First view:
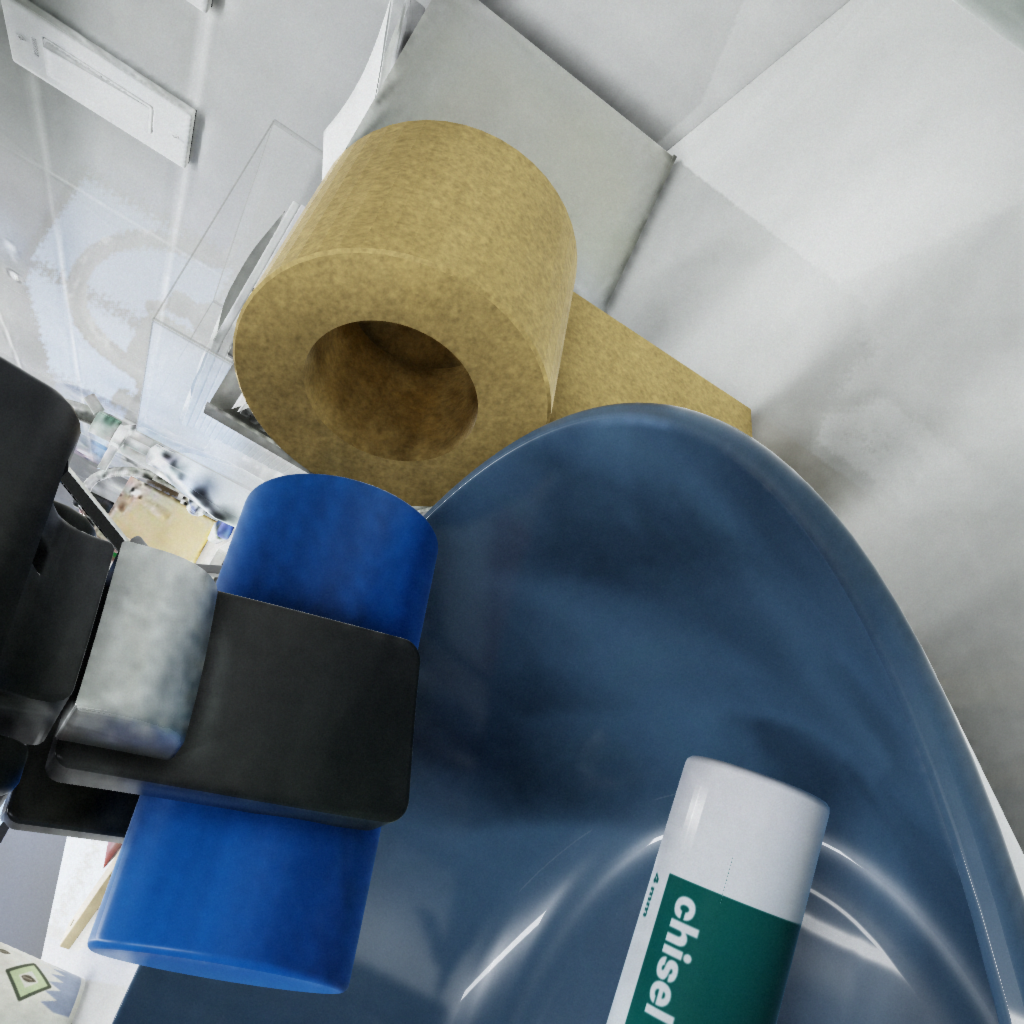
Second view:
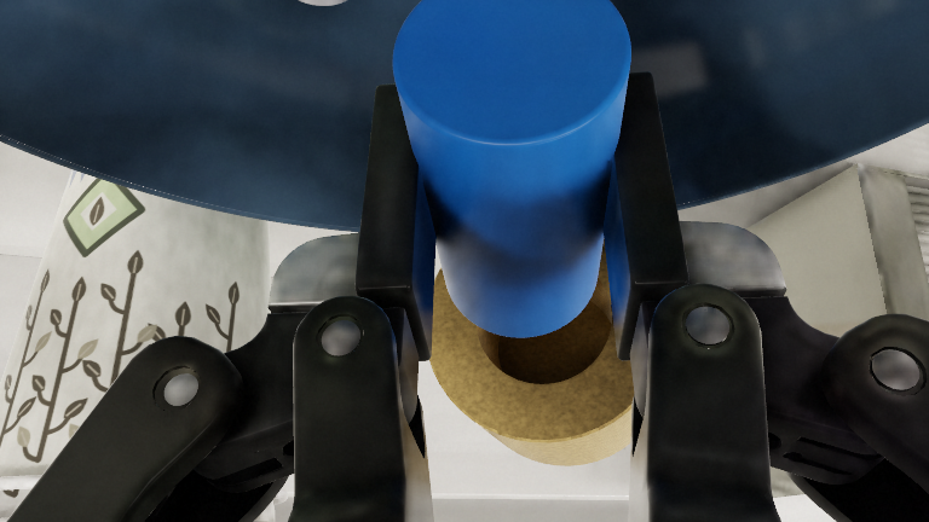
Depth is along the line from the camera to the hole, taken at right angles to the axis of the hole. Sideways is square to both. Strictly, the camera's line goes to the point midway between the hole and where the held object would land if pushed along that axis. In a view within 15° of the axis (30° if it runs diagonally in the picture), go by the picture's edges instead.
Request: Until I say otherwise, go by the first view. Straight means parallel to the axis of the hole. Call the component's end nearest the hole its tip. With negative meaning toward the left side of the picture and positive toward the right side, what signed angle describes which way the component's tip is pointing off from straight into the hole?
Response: -4.4°
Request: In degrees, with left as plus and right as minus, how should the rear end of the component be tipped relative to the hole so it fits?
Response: +4.4°
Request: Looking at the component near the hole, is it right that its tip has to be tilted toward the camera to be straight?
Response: No
